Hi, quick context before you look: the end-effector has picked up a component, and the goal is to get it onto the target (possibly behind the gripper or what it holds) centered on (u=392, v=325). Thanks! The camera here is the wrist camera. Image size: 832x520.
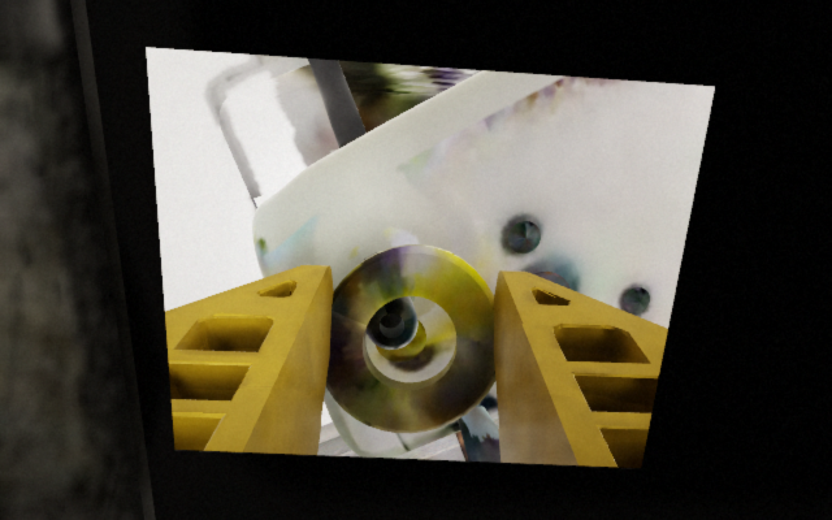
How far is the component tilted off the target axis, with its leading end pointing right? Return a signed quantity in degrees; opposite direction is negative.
5
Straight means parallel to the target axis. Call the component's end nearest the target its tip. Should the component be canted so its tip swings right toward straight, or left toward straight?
Left
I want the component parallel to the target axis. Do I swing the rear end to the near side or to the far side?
far side
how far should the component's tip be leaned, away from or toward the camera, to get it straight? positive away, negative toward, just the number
-9°
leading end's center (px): (408, 336)
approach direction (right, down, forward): [-0.11, -0.25, 0.96]
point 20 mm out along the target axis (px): (401, 365)
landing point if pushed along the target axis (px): (405, 323)
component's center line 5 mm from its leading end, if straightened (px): (411, 346)
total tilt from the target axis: 11°
